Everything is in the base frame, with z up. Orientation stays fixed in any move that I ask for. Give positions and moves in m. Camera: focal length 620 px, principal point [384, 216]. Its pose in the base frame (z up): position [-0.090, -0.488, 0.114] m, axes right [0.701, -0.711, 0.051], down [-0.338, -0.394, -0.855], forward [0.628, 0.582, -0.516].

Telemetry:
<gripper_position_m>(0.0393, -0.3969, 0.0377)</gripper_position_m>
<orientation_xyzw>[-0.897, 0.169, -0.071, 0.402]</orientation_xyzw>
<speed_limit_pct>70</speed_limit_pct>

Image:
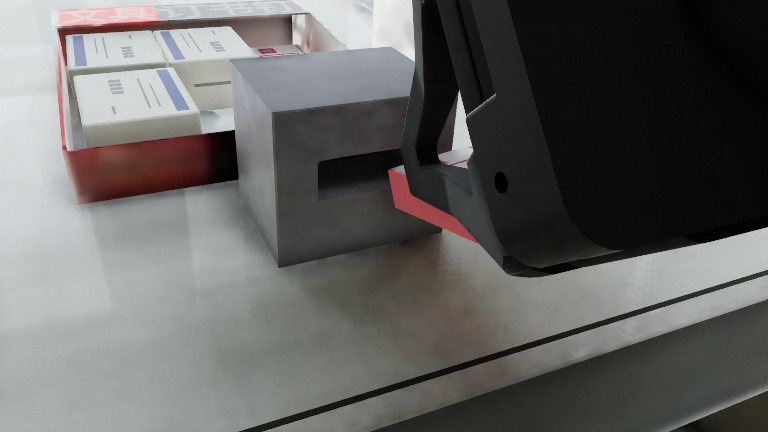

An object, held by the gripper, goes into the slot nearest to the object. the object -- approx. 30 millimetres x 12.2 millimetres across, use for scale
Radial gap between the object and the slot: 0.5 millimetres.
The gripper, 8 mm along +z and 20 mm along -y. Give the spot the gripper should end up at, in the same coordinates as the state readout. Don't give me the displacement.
(0.0393, -0.4169, 0.0457)
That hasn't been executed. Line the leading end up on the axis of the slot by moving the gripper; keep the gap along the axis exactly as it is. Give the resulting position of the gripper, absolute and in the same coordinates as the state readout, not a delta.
(0.0200, -0.3898, 0.0395)
